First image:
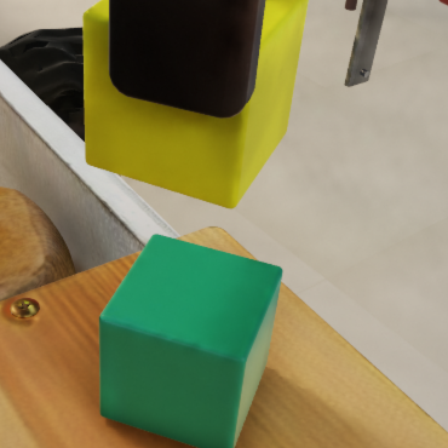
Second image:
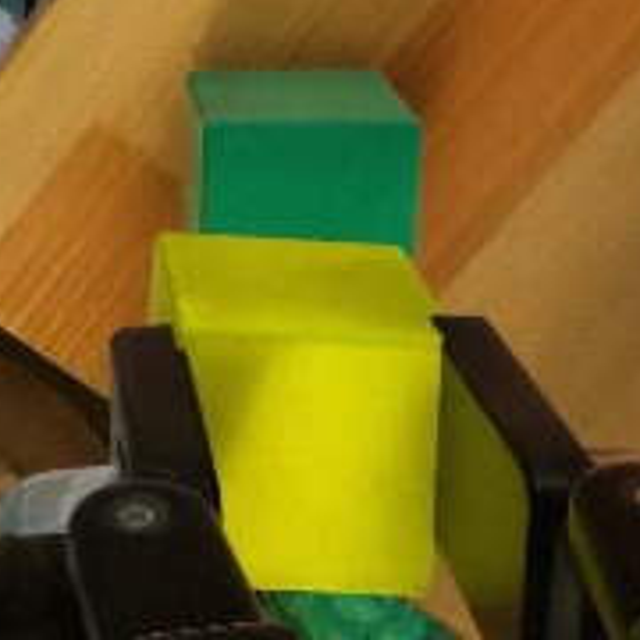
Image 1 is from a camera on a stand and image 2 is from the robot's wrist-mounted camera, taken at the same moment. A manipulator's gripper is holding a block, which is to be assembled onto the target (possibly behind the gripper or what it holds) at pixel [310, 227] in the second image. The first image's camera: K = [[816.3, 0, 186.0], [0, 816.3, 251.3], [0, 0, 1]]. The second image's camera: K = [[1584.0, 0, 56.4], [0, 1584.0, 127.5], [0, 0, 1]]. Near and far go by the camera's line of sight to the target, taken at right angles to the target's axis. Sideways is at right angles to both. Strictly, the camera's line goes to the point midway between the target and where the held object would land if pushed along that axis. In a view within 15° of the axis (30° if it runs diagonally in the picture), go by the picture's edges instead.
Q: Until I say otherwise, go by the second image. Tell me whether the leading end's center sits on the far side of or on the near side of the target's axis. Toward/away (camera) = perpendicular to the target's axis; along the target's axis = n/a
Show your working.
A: The second image: leading end at (266, 350), target at (310, 227)
The first image: leading end at (189, 149), target at (195, 289)
Let g be the gap along the axis, d the offset away from the second image's camera, and s the offset to the right in the second image
s ≈ -10.8 mm
In the second image it looks 11.2 mm out along the axis: 0.38 g + 0.92 d + 0.06 s = 11.2
In the first image it looks 26.2 mm out along the axis: 0.75 g - 0.07 d - 0.66 s = 26.2
Solving: g = 25.6 mm, d = 2.3 mm
Answer: Far side
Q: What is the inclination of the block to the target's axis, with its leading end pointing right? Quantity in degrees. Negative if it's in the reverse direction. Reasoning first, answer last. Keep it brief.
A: Leading end at (266, 350)
20 mm back along its center line: (294, 427)
If it were straight, that would be at (291, 429)
The difference has a component of 3.2 px right
At about 9.31 px/mm, that's 3.2 / 9.31 = 0.3 mm
Its tail end leans asin(0.3 / 20) = 1° that way, so its leading end points left
Answer: -1
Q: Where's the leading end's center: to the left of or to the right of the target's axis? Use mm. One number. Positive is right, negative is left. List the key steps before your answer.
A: Leading end at (266, 350), target at (310, 227)
Gap along the axis ≈ 25.6 mm
Pushed straight on, it lands at (240, 271)
Its miss has a component of 80.6 px left
Scale that way ≈ 7.46 px/mm
Offset = 80.6 / 7.46 = 10.8 mm
Answer: -10.8
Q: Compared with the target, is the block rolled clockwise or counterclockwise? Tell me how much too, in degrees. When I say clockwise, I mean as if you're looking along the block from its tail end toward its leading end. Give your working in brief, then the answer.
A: Across its leading end, its midline runs from (144, 344) to (386, 357)
Matched to the target, that would run from (144, 352) to (387, 349)
So it's rolled about 4° clockwise
Answer: Clockwise, 4 deg
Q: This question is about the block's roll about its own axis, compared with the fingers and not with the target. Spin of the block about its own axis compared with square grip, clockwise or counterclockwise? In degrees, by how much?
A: Clockwise, 5 deg
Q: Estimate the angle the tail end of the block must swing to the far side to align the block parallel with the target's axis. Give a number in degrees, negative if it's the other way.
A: 0
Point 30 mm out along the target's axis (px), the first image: (207, 161)
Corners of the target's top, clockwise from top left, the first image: (153, 231), (284, 265), (245, 360), (97, 316)
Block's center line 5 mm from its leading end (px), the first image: (191, 126)
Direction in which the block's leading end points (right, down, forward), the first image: [-0.06, 0.77, 0.64]
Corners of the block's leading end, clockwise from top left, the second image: (155, 228), (402, 243), (371, 466), (134, 454)
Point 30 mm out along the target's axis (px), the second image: (351, 317)
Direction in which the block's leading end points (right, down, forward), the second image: [-0.02, -0.28, 0.96]
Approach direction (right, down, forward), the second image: [-0.01, -0.29, 0.96]
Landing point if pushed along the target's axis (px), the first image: (181, 255)
